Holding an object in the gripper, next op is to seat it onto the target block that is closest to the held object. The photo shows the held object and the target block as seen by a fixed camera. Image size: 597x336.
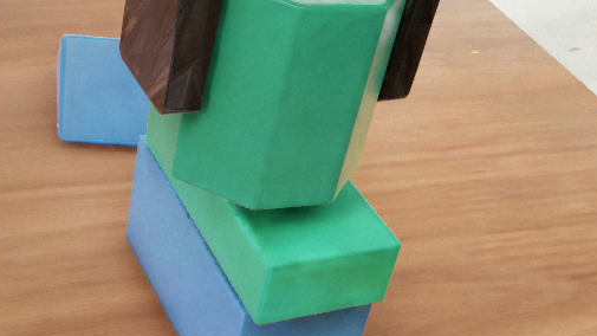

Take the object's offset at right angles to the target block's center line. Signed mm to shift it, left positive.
-3.6 mm

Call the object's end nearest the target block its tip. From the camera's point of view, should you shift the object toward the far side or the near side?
The far side

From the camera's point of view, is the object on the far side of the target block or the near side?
The near side

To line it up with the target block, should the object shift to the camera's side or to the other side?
the other side
